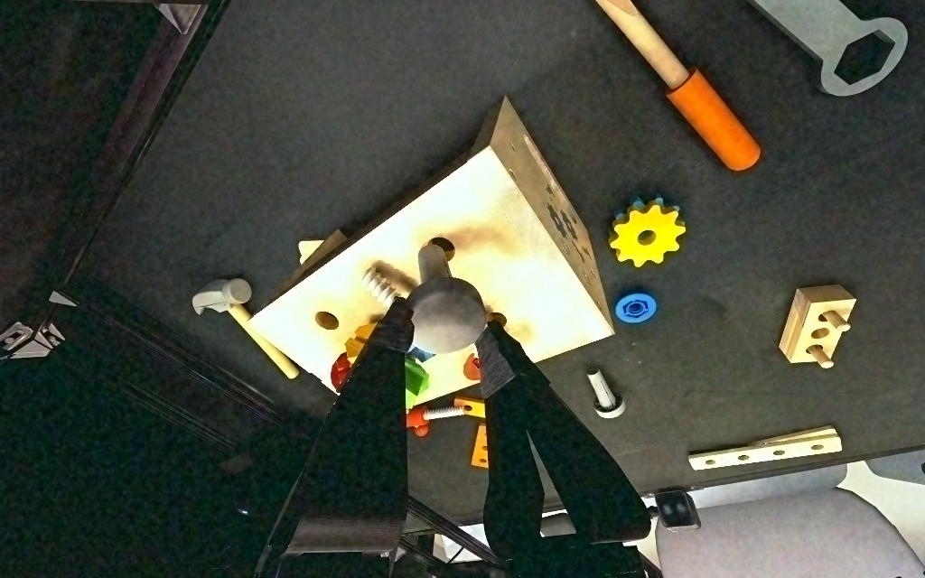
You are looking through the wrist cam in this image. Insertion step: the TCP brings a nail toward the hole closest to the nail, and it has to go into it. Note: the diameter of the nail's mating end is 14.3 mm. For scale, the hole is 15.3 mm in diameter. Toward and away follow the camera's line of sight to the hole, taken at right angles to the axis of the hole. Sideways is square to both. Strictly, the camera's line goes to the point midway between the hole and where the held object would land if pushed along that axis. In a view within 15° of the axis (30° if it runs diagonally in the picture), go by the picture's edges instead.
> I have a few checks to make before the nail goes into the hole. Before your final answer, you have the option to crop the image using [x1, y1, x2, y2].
[360, 200, 470, 310]
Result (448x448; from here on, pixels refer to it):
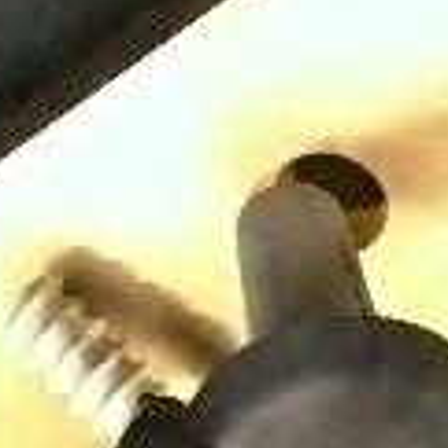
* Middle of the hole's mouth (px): x=328, y=205
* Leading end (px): x=290, y=230
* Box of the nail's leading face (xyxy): [234, 180, 346, 278]
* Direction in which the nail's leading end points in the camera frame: [-0.18, -0.56, 0.81]
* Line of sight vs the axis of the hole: 33°
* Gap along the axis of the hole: 6 mm
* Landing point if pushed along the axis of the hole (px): x=300, y=205
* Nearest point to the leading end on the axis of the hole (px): x=318, y=230
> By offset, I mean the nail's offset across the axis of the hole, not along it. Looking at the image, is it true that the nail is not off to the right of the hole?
Yes
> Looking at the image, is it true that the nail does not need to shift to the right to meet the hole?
No
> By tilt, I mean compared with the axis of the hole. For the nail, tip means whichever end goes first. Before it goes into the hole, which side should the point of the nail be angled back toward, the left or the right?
It should be angled back toward the right.
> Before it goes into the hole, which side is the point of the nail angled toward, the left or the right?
It's angled toward the left.
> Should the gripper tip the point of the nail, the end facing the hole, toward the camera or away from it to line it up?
Toward the camera
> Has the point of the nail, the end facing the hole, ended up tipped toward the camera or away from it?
Away from it
